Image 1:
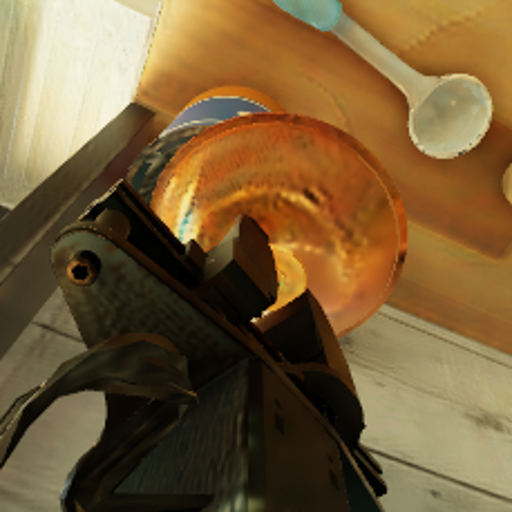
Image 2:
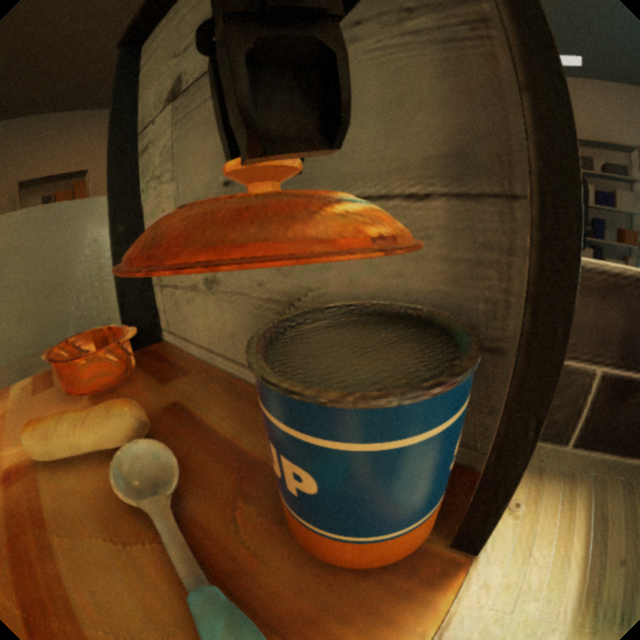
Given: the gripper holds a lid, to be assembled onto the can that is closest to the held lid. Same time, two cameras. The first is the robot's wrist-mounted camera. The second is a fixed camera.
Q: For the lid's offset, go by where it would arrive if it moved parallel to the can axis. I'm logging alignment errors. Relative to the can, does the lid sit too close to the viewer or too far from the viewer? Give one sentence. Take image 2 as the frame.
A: It sits too far from the viewer.
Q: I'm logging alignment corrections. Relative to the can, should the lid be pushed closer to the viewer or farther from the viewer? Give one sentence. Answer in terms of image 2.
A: It should be pushed closer to the viewer.
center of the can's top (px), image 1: (210, 219)
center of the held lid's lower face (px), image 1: (276, 244)
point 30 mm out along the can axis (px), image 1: (196, 255)
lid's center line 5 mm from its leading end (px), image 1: (274, 251)
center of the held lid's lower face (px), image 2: (267, 247)
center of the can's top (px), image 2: (363, 332)
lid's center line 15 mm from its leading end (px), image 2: (263, 194)
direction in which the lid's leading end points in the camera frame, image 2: [0.04, 0.95, 0.32]
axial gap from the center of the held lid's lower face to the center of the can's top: 2.6 cm
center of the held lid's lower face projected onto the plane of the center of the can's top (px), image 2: (276, 332)
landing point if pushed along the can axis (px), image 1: (280, 214)
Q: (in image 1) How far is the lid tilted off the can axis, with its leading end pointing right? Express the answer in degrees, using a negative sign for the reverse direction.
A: 1
